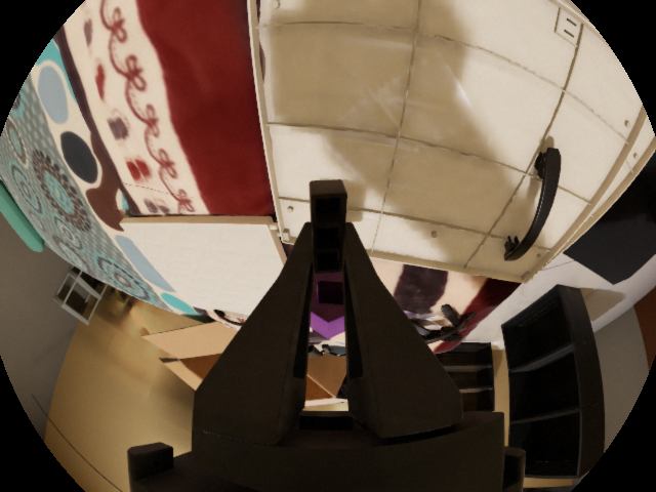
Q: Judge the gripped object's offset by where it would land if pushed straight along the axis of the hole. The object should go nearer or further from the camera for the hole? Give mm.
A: Further, 2 mm.

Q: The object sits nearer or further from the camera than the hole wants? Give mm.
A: Nearer, 2 mm.

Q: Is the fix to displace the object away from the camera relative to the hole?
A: Yes

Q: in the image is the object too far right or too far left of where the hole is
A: too far left

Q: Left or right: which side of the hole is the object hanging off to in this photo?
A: left

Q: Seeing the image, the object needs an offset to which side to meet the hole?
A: The right

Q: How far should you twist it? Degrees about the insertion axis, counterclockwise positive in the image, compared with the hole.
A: -11

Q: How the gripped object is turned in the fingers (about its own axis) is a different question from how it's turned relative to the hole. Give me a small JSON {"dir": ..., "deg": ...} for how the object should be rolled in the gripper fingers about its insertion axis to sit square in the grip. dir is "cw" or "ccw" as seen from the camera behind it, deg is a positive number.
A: {"dir": "cw", "deg": 7}

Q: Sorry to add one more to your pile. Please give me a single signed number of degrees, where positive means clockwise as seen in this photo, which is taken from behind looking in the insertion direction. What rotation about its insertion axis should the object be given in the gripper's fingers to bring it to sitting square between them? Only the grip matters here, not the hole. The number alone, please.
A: 7

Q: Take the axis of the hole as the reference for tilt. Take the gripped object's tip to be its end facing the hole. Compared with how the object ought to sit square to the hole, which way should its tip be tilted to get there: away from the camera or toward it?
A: Away from the camera

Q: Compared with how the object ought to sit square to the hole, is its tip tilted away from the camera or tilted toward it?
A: Toward it

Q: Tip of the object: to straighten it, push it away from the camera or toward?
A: Away
